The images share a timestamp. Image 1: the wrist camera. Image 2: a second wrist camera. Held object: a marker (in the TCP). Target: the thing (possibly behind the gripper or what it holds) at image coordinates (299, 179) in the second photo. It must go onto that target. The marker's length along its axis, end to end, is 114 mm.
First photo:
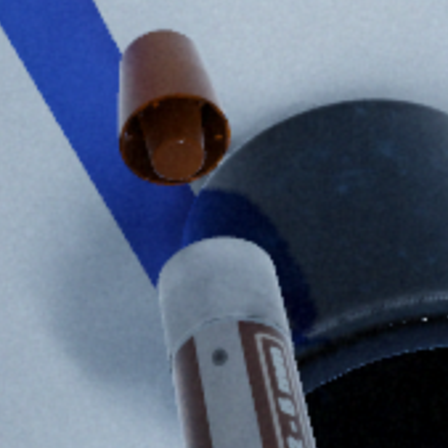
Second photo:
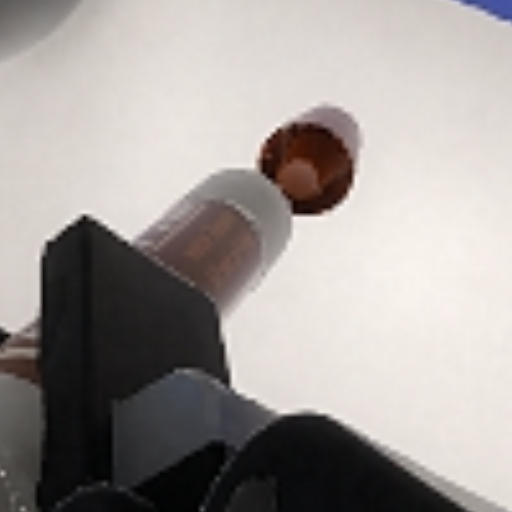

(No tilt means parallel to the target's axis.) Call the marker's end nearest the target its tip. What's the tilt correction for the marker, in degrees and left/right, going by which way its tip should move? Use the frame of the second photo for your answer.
2° left
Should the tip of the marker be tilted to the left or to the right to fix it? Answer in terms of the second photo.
The tip should be tilted to the left.
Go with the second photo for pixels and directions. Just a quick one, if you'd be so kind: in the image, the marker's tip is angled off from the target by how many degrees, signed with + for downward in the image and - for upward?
+2°
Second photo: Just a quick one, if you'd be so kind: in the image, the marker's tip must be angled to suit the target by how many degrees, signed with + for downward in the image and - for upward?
-2°
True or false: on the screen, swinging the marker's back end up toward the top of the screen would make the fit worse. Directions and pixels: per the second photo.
True
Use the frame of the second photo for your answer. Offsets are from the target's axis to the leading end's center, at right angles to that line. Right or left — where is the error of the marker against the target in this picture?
Left
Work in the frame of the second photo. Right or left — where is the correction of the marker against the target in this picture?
Right
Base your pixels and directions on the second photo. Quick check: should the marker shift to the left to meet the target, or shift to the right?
It should shift to the right.
